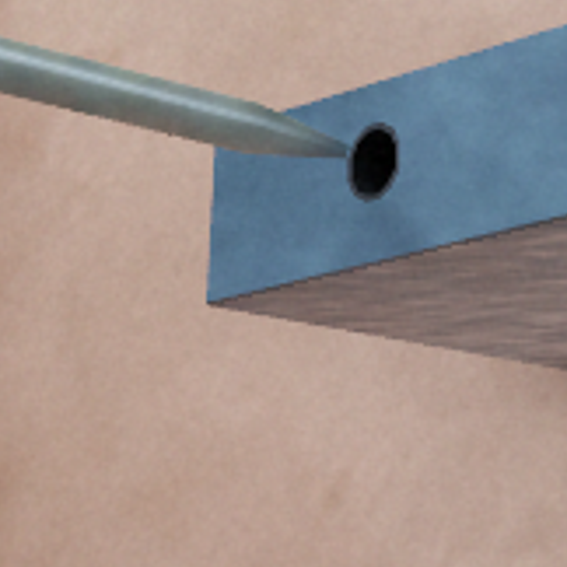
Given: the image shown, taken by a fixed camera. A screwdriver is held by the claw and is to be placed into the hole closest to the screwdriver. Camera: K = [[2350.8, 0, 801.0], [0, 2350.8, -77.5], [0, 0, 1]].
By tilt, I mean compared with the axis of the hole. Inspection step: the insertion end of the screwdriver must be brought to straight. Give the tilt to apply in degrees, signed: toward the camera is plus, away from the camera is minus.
-20°

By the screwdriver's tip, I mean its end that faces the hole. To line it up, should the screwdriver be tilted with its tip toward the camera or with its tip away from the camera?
Tilt it 20° with its tip away from the camera.
